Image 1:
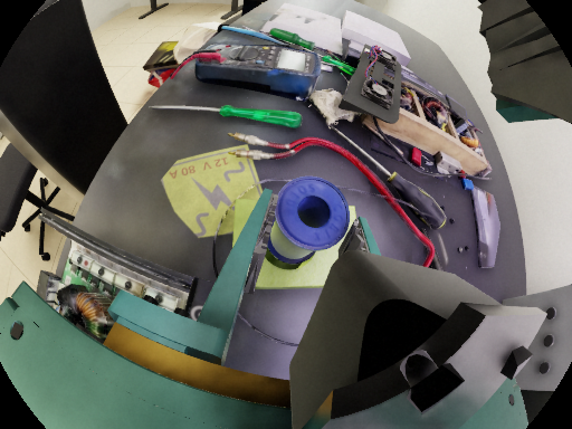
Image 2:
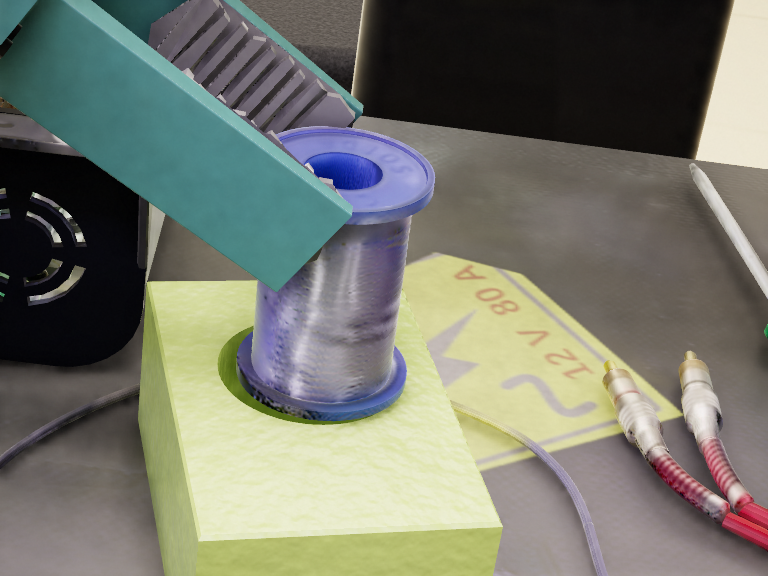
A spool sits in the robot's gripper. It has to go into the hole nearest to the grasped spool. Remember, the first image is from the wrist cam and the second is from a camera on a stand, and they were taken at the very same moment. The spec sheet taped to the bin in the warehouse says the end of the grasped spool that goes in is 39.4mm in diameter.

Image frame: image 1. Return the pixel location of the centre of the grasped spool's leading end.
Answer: (292, 237)

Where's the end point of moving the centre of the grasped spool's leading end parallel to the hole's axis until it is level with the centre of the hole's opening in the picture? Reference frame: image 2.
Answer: (321, 375)

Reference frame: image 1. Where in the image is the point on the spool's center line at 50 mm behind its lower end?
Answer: (312, 213)

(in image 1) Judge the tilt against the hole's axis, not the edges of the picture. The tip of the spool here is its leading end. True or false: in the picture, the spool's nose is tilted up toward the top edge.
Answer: True

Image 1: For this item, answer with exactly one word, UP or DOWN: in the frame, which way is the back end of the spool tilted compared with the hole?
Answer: DOWN

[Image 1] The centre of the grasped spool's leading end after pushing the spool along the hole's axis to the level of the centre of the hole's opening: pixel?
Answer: (292, 237)

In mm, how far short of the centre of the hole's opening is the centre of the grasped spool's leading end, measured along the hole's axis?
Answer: 1.3 mm

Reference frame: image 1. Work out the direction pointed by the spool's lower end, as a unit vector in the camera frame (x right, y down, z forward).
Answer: [-0.18, 0.33, 0.93]

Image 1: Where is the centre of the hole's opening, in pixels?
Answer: (288, 240)

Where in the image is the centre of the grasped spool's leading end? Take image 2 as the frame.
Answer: (321, 371)

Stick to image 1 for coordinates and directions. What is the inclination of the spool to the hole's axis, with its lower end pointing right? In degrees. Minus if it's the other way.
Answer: 1

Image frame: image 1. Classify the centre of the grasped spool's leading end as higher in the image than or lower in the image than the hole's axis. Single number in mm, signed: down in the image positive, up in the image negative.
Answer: -2.3

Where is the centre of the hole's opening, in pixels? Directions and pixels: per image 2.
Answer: (309, 369)

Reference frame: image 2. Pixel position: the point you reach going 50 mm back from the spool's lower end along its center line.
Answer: (339, 179)

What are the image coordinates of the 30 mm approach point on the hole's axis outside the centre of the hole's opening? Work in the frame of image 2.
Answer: (323, 259)

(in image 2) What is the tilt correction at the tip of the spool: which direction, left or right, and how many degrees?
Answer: Left, 2°
